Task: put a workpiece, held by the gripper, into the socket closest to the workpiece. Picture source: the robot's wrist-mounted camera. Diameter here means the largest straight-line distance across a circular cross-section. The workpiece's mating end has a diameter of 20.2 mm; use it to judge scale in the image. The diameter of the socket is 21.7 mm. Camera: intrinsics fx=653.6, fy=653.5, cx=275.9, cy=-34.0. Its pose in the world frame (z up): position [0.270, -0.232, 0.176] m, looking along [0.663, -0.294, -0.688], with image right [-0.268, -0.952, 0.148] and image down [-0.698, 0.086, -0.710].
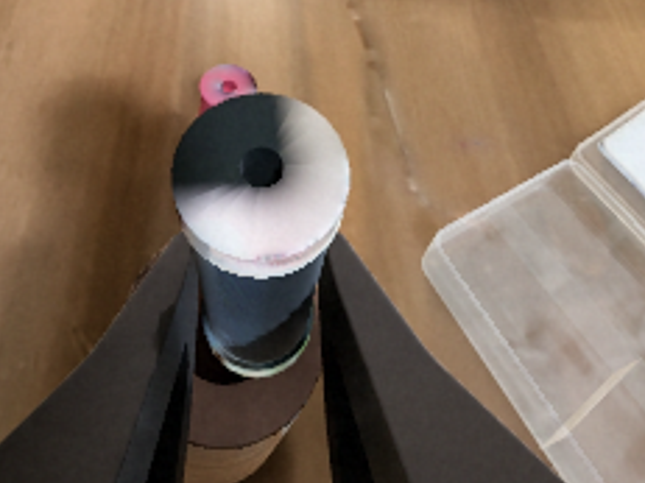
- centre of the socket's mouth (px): x=226, y=323
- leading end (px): x=258, y=314
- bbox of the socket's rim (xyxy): [172, 269, 277, 384]
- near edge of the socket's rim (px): x=206, y=381
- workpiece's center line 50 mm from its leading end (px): x=259, y=208
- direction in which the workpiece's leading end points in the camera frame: [-0.03, 0.67, 0.74]
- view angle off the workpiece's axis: 14°
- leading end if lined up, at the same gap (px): x=234, y=295
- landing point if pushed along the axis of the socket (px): x=248, y=341
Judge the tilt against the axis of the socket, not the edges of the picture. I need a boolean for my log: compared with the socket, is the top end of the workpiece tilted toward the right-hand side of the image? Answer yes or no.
no
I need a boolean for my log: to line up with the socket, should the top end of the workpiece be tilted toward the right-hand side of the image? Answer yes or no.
yes
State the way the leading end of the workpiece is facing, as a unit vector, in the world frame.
[0.03, -0.14, -0.99]
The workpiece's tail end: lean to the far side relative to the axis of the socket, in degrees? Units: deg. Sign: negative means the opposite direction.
-6
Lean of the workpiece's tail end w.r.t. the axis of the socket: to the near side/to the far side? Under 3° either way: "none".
near side
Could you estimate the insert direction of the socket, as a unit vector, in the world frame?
[0.00, 0.00, -1.00]
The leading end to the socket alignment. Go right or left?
left
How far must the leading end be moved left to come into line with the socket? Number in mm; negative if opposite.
5.3
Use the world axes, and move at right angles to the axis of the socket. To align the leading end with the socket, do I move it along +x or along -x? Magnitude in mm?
+x, 4.2 mm
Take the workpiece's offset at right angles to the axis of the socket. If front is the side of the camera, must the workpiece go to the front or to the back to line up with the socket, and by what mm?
To the back, 1.6 mm.
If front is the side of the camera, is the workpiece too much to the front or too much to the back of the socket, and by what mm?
Too much to the front, 1.6 mm.
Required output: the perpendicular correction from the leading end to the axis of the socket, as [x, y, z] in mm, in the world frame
[4.2, 3.6, 0.0]
